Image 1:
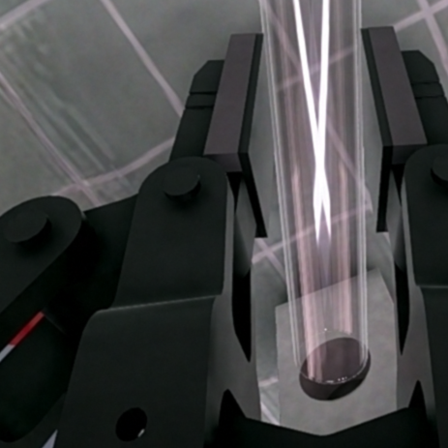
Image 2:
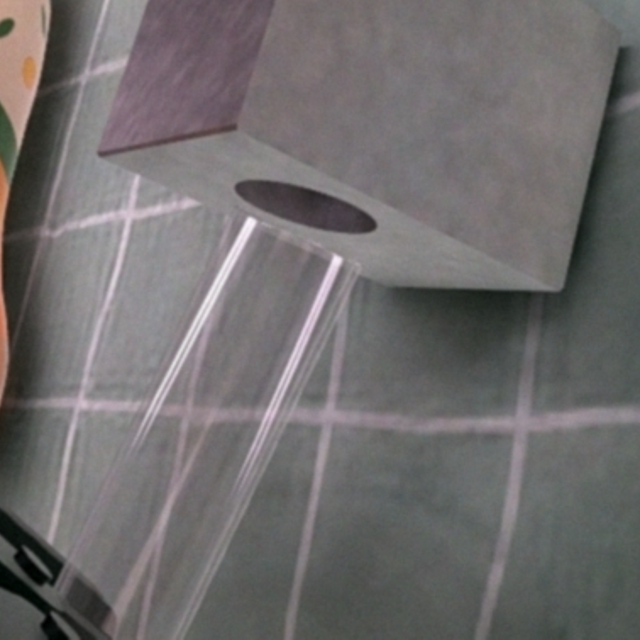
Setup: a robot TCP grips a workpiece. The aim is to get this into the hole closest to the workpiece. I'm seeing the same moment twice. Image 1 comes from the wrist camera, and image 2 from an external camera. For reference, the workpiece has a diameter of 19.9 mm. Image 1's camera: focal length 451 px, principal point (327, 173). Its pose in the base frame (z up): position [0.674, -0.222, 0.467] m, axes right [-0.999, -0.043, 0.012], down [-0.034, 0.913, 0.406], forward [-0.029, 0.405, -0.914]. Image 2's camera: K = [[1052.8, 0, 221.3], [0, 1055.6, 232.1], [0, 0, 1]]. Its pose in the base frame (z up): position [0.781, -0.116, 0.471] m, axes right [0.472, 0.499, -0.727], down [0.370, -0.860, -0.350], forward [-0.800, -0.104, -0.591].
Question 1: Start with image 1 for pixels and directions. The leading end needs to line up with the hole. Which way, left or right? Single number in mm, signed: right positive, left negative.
-0.4
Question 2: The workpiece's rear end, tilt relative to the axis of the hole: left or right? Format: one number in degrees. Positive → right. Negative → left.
17
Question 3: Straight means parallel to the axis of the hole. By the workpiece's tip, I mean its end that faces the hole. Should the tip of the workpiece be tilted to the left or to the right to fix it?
The tip should be tilted to the right.
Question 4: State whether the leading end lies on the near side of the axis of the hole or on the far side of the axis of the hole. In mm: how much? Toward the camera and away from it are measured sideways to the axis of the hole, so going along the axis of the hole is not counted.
far side, 0.3 mm
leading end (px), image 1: (330, 355)
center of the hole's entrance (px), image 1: (334, 366)
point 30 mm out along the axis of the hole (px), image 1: (295, 283)
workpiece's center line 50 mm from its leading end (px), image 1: (321, 187)
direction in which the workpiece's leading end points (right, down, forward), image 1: [0.05, 0.93, 0.37]
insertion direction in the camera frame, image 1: [0.33, 0.86, 0.39]
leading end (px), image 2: (298, 234)
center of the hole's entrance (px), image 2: (305, 207)
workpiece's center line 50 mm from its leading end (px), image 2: (147, 550)
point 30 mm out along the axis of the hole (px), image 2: (245, 414)
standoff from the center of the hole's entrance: 3.9 mm
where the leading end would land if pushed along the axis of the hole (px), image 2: (305, 209)
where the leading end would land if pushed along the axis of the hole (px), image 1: (335, 365)
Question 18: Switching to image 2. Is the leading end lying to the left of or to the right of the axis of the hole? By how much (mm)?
right, 0.1 mm
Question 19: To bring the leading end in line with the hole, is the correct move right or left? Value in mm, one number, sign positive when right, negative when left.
-0.1
